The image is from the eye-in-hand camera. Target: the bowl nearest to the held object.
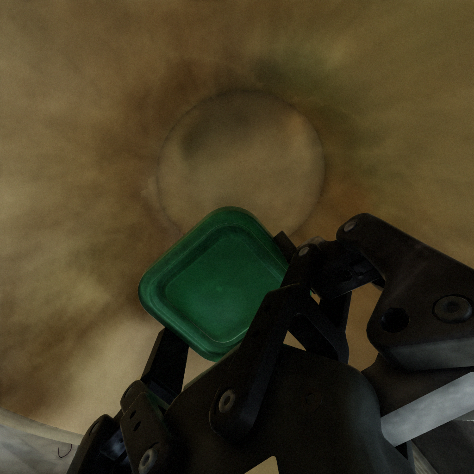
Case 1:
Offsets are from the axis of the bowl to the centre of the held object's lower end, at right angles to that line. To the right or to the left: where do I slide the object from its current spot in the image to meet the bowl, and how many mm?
To the right, 27 mm
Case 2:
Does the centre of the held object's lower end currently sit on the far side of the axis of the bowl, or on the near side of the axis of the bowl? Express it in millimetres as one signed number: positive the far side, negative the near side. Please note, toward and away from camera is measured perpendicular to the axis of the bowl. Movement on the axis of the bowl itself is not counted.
25
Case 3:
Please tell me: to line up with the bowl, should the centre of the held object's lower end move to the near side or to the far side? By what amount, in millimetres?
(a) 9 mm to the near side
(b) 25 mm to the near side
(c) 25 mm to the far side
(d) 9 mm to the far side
b
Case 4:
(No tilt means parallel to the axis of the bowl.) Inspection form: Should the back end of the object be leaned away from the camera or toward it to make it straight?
The back end should be leaned 15° away from the camera.
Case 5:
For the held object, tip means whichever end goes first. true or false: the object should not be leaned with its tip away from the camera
true
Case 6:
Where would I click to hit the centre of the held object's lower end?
(226, 287)
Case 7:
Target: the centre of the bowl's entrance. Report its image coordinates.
(263, 235)
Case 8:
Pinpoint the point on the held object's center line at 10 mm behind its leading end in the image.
(226, 296)
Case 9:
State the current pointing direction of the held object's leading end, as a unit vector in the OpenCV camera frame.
[-0.04, -0.34, 0.94]
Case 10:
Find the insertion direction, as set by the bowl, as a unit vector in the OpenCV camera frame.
[-0.06, -0.56, 0.83]
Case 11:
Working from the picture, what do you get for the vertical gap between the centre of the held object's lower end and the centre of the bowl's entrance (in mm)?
15
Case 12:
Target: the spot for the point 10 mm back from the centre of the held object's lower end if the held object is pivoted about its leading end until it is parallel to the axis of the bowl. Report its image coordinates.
(226, 300)
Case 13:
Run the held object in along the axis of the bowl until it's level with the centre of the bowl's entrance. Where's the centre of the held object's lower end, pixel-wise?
(225, 271)
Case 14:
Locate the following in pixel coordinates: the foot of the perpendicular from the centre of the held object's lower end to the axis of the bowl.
(267, 250)
